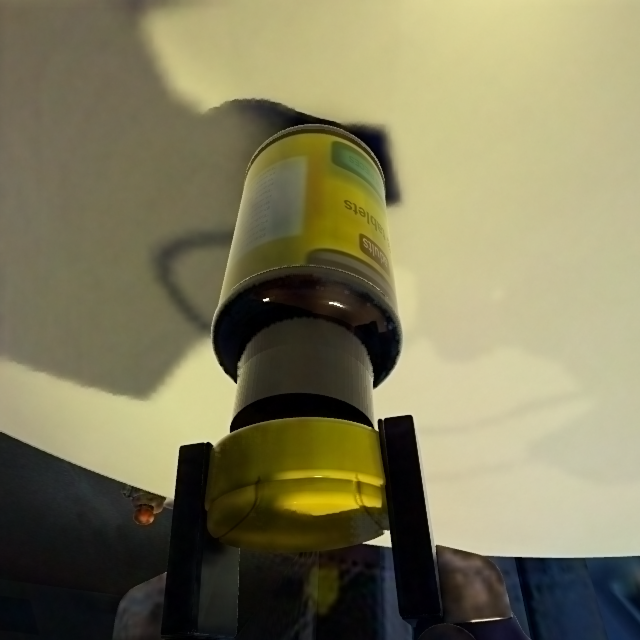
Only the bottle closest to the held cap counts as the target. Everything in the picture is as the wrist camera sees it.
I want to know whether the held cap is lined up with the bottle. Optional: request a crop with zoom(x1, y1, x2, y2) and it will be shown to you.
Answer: zoom(180, 320, 490, 630)
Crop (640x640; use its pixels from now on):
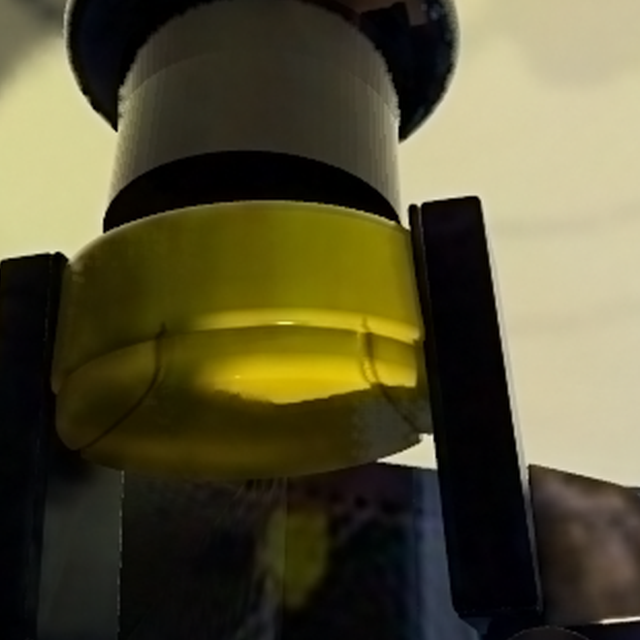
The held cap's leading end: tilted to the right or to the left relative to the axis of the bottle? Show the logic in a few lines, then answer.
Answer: Leading end at (249, 282)
10 mm back along its center line: (253, 375)
If it were straight, that would be at (244, 369)
The difference has a component of 9.2 px to the right
At about 9.71 px/mm, that's 9.2 / 9.71 = 0.9 mm
Its back end leans asin(0.9 / 10) = 5° that way, so its leading end points to the left
Final answer: Left
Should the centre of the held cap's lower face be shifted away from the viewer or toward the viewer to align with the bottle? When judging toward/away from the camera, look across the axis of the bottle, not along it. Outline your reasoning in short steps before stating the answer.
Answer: Leading end at (249, 282), bottle at (252, 242)
Gap along the axis ≈ 3.7 mm
Pushed straight on, it lands at (251, 252)
Its miss has a component of 10.2 px away from the viewer
Scale that way ≈ 4.87 px/mm
Offset = 10.2 / 4.87 = 2.1 mm
Final answer: Toward
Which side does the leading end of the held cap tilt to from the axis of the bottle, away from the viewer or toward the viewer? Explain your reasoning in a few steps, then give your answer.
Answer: If it were straight, the held cap would be seen about 60° from end-on
It's seen about 68° from end-on
Its back end leans 68 - 60 = 8° away from the viewer, so its leading end points toward the viewer
Final answer: Toward
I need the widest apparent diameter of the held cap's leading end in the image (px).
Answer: 373 px
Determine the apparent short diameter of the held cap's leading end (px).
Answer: 143 px
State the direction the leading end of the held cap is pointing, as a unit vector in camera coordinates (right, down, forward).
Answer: [-0.06, -0.81, 0.59]
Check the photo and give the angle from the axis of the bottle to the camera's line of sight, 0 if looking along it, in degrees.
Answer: 58°
